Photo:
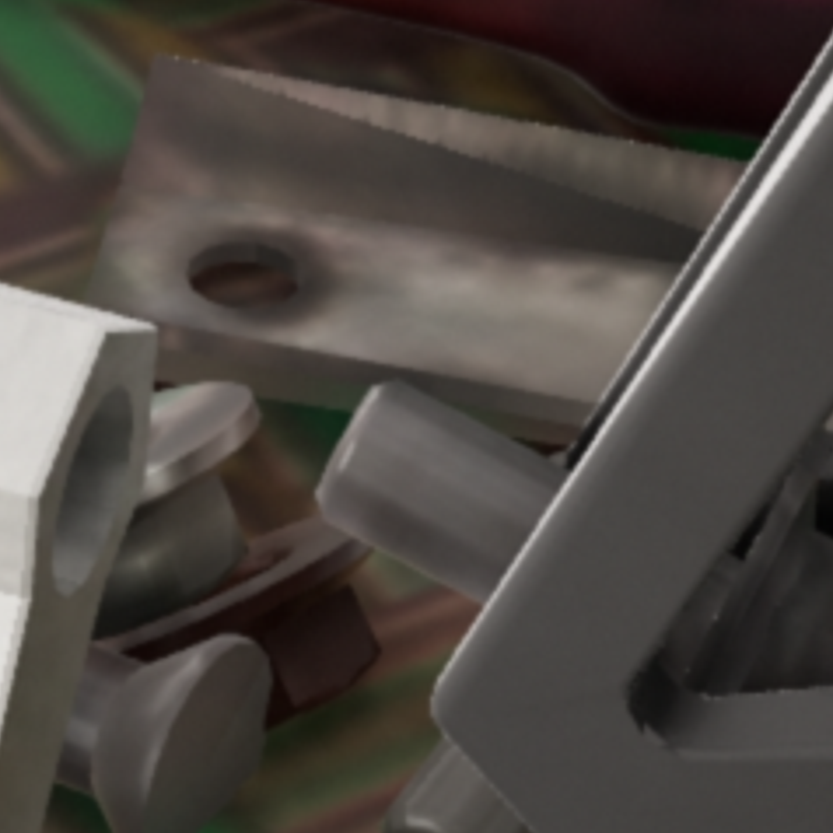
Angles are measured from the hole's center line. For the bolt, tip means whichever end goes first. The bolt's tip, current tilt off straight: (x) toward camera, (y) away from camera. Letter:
x
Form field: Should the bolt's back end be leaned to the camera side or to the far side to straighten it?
The back end should be leaned 9° to the camera side.
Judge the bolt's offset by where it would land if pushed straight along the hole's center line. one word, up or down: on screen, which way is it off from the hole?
up
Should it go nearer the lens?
Yes
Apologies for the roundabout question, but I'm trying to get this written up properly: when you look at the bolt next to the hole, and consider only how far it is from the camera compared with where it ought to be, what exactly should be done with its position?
Move it closer to the camera
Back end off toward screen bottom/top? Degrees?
Toward screen bottom, 13°
